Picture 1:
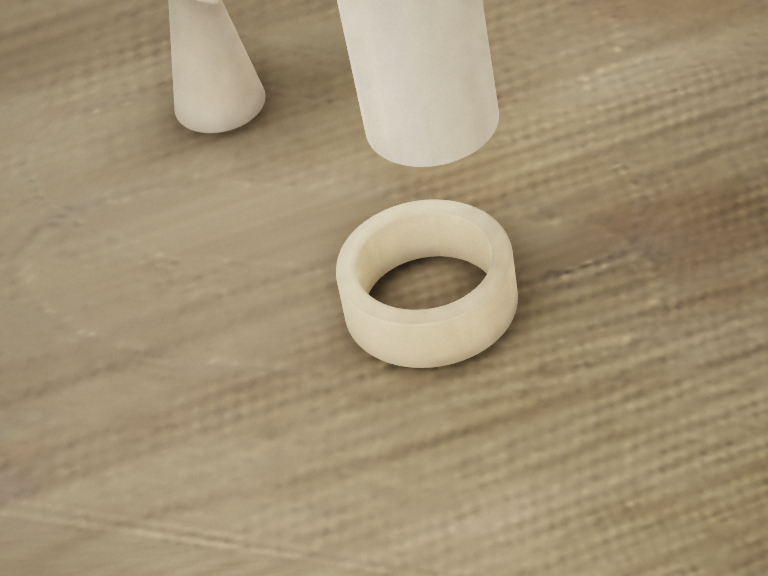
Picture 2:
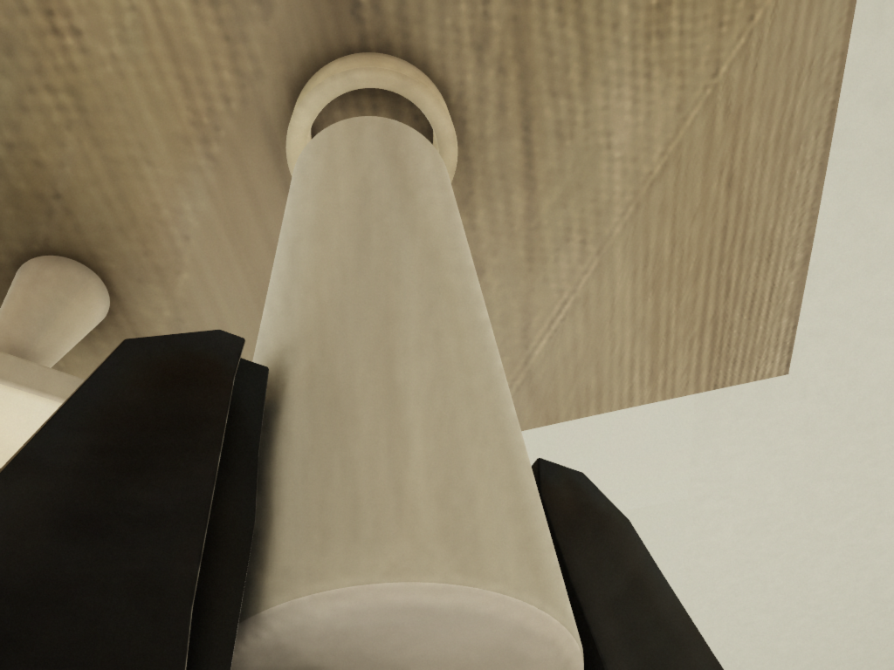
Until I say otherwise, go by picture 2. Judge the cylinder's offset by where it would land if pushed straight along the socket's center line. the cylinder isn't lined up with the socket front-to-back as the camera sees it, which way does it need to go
back, away from the camera
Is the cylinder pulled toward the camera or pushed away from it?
pulled
